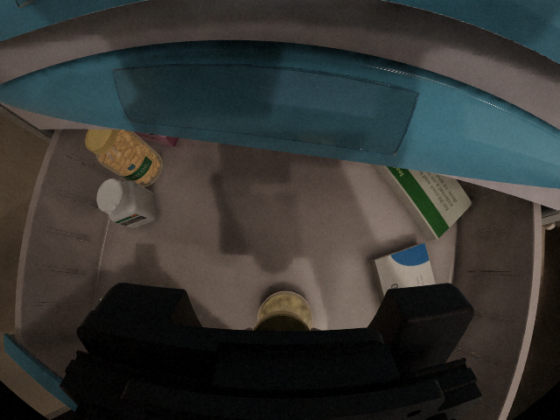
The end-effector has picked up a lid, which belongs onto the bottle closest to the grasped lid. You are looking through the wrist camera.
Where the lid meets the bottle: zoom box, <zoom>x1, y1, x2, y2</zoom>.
<zoom>230, 280, 330, 380</zoom>
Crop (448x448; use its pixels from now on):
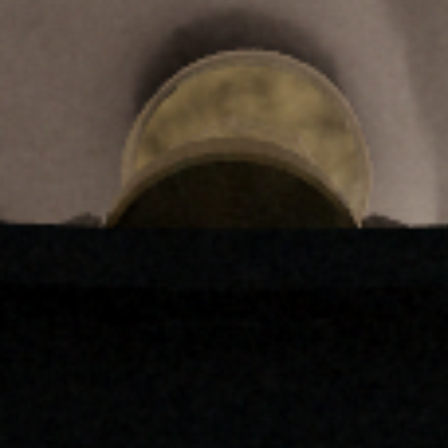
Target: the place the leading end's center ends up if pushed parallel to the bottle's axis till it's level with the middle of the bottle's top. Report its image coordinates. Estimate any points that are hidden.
(240, 206)
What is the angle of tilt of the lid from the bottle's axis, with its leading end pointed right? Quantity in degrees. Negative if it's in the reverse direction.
-4
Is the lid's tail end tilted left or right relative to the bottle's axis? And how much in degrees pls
4 deg right
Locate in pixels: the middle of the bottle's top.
(240, 209)
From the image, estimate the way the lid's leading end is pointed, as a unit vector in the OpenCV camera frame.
[-0.01, 0.16, 0.99]
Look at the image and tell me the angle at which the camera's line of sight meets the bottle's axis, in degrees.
13
